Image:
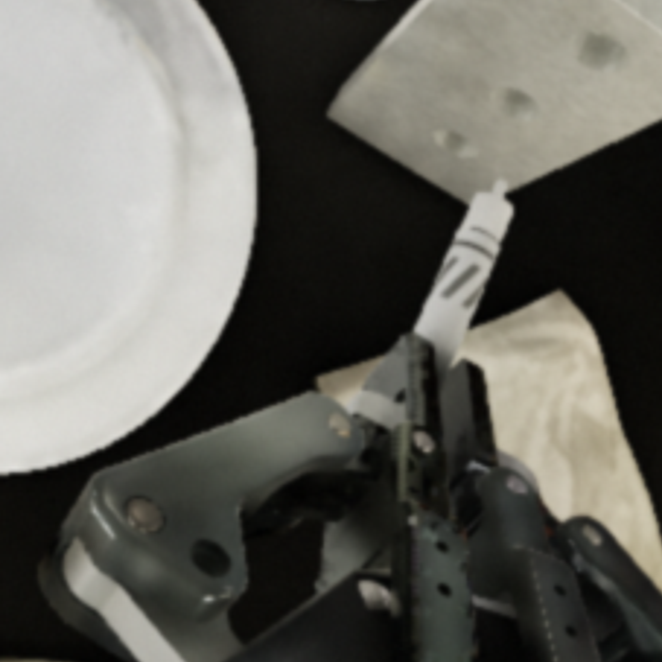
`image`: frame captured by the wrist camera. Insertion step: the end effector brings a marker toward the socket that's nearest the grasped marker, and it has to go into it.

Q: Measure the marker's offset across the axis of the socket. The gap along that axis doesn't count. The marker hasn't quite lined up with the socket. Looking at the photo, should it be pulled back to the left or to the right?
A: It should be pulled back to the left.
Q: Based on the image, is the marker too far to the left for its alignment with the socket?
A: No
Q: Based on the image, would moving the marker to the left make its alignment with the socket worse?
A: No
